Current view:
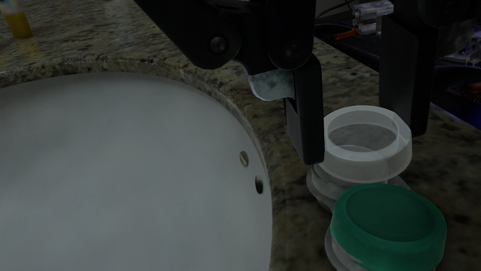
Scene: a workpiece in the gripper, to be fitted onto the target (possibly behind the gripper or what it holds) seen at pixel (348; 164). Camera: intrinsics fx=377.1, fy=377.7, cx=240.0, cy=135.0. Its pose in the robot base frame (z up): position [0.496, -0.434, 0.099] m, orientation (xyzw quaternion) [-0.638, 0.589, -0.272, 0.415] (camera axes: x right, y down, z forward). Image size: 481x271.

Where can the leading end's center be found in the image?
(361,150)
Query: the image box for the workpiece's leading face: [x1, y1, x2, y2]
[314, 122, 411, 183]
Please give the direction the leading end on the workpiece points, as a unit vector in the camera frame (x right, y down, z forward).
[0.19, 0.78, 0.60]
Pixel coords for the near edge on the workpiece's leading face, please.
(361,183)
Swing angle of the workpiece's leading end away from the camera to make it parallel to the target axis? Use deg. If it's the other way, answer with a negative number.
-7
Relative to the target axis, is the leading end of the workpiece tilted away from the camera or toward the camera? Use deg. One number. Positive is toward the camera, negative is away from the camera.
-7
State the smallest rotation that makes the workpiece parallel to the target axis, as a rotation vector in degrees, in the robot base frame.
[2, 7, 0]
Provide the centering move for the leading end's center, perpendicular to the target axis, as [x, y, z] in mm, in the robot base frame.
[3.8, 3.8, 0.0]
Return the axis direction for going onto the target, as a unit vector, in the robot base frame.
[0.00, 0.00, -1.00]
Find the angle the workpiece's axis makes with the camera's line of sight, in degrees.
49°
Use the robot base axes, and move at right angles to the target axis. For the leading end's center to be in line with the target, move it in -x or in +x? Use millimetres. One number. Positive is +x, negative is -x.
4
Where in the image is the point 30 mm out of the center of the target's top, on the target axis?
(349,89)
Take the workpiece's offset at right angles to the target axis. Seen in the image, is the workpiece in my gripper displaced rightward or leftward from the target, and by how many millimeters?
Rightward, 4 mm
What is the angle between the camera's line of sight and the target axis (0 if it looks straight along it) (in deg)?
54°
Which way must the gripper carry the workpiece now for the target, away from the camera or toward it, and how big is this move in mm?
Away from the camera, 3 mm.
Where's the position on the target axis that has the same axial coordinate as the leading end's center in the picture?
(349,144)
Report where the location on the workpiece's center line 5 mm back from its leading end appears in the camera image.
(361,139)
